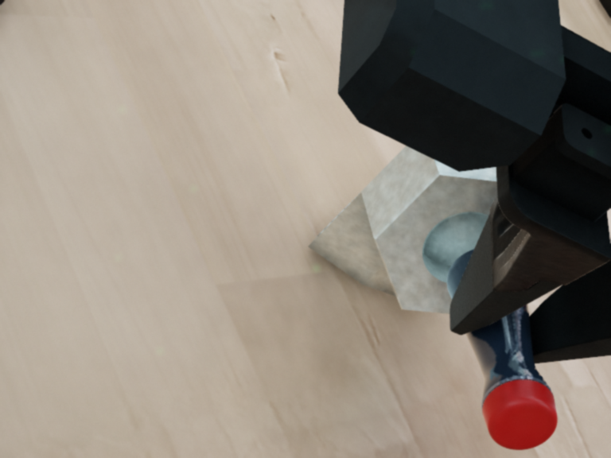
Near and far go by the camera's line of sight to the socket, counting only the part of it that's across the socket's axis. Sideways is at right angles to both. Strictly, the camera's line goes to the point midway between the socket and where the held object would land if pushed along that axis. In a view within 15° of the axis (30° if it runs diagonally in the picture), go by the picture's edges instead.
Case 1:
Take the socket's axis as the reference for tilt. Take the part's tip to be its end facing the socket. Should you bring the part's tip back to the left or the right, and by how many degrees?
The left, 4°
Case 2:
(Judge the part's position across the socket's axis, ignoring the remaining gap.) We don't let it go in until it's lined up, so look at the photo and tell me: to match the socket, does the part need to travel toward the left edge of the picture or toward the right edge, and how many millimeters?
Toward the left edge, 2.4 mm
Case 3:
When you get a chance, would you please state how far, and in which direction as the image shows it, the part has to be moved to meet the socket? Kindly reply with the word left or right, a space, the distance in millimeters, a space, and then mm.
left 2.4 mm
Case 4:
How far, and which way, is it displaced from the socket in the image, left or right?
2.4 mm right
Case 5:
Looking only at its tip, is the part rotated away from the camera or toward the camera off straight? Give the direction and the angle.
Toward the camera, 2°
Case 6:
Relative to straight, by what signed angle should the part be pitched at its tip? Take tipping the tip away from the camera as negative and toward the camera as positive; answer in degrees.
-2°
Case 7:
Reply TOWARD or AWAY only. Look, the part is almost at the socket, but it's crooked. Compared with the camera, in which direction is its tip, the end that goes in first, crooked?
TOWARD
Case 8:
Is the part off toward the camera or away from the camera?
away from the camera
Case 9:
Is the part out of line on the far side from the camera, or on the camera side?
On the far side from the camera, 7.4 mm.
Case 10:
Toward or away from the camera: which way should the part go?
Toward the camera
